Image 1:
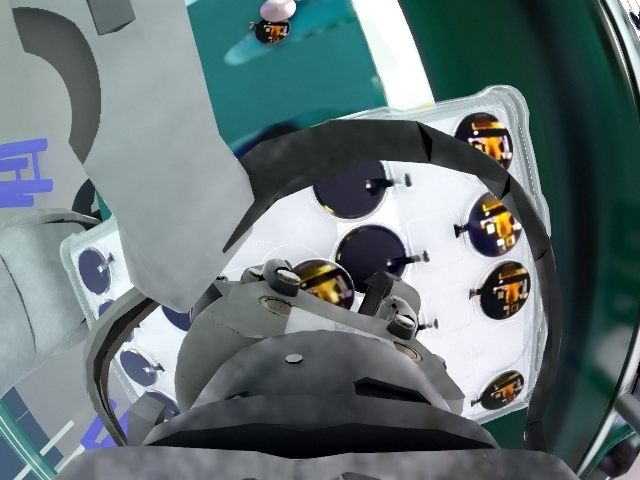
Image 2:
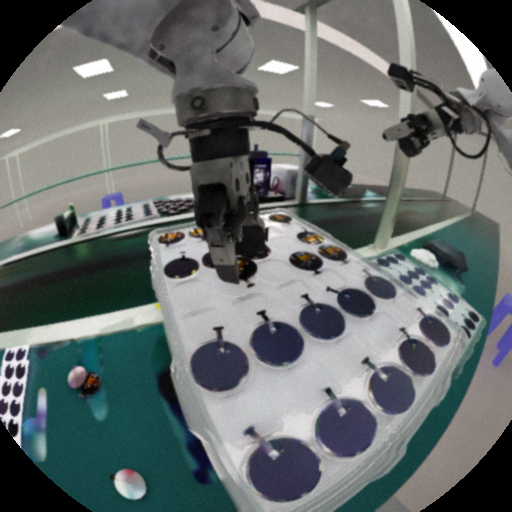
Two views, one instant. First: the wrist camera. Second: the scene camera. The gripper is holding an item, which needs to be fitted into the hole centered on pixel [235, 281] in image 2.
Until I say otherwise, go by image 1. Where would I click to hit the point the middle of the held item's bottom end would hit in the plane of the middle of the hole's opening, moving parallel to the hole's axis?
[319, 289]
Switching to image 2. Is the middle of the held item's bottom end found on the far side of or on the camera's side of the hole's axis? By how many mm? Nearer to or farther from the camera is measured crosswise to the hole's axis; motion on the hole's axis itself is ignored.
Far side, 17.2 mm
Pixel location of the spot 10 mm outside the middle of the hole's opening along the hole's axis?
[234, 274]
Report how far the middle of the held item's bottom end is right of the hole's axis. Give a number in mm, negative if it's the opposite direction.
3.3
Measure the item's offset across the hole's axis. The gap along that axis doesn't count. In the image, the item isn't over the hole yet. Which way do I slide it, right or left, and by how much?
Left, 3.3 mm
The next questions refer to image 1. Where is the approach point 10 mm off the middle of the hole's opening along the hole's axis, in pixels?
[290, 287]
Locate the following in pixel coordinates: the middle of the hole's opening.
[293, 281]
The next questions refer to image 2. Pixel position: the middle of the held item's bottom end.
[237, 269]
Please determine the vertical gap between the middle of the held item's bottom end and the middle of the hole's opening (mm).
4.0 mm
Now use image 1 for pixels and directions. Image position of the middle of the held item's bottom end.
[318, 292]
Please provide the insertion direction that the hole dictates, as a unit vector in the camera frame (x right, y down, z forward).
[0.08, -0.21, 0.97]
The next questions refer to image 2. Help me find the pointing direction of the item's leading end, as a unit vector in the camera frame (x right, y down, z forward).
[-0.06, 0.84, 0.54]
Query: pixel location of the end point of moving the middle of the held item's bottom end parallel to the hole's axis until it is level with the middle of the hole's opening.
[237, 272]
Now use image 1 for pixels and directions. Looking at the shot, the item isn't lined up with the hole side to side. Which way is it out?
Right
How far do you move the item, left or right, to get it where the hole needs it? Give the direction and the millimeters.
17.5 mm left
